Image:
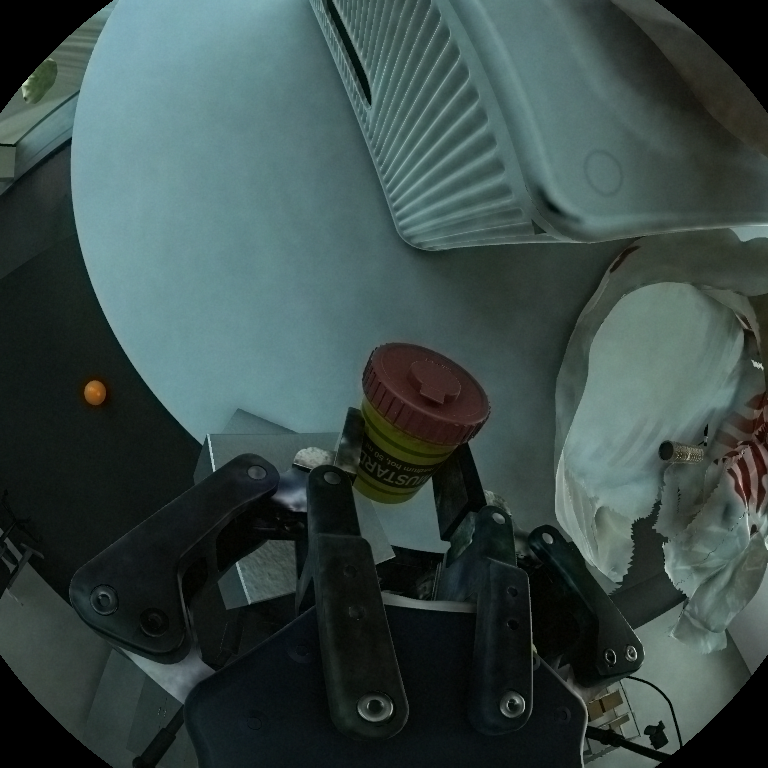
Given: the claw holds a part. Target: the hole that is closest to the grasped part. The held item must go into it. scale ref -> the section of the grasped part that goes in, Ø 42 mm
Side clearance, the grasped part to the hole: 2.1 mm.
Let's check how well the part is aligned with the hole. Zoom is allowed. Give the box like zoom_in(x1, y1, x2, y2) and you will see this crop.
zoom_in(200, 270, 520, 590)
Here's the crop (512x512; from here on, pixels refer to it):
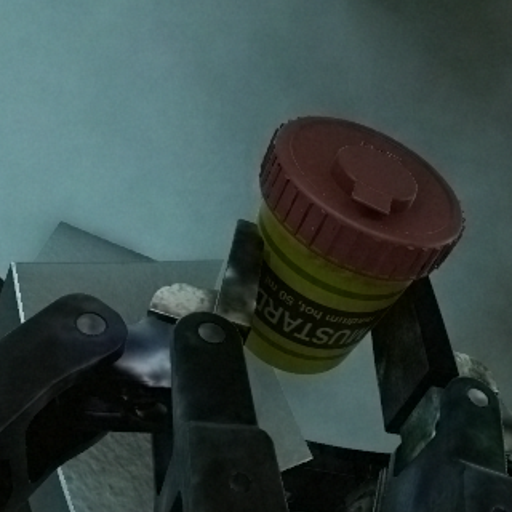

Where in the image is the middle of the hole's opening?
(200, 387)

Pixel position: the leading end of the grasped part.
(290, 321)

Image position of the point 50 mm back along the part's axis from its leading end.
(366, 186)

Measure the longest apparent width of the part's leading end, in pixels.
131 px

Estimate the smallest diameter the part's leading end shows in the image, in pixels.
93 px

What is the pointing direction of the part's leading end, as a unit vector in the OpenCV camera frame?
[-0.35, 0.78, 0.52]

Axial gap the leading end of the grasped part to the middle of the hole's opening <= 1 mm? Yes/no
no

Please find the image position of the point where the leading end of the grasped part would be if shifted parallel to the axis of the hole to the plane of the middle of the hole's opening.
(228, 369)

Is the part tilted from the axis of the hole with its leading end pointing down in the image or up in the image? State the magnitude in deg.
down, 15 deg

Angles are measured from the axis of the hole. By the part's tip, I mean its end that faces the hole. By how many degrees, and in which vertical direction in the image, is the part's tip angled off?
15° down

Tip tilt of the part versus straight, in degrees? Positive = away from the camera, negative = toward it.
+4°

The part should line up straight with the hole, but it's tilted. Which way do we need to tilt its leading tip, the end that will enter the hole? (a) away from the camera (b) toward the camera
b

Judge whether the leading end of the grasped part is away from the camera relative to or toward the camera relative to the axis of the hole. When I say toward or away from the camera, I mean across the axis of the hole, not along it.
away

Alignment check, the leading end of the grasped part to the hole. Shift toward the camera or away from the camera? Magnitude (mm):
toward, 13.5 mm
